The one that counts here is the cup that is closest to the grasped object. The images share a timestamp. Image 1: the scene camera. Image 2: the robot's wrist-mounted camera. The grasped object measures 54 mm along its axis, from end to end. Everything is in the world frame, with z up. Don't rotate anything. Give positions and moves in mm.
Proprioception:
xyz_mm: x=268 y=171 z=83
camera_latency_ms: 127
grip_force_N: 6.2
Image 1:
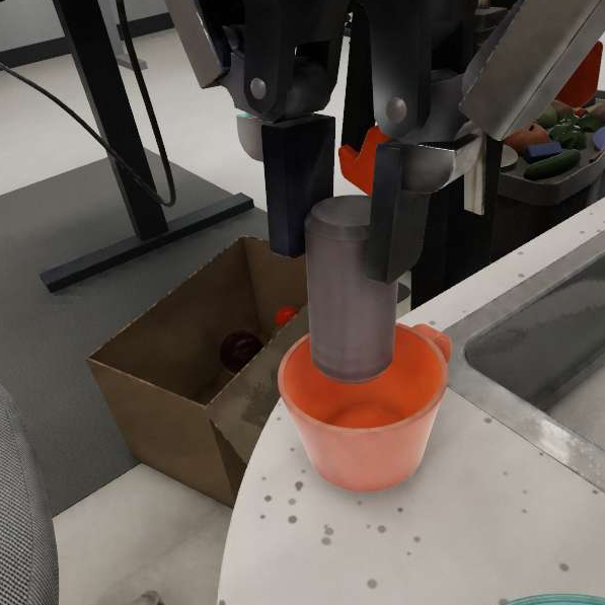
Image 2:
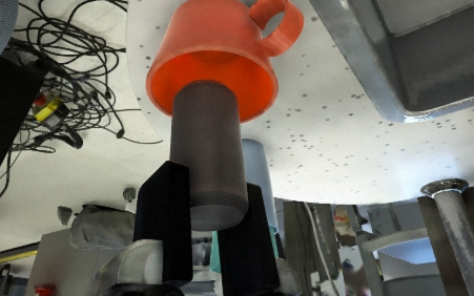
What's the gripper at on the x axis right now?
268
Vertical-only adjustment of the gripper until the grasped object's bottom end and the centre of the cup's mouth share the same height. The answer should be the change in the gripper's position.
x=0 y=0 z=-3
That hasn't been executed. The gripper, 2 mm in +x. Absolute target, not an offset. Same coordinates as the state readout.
x=270 y=171 z=83
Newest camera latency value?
127 ms
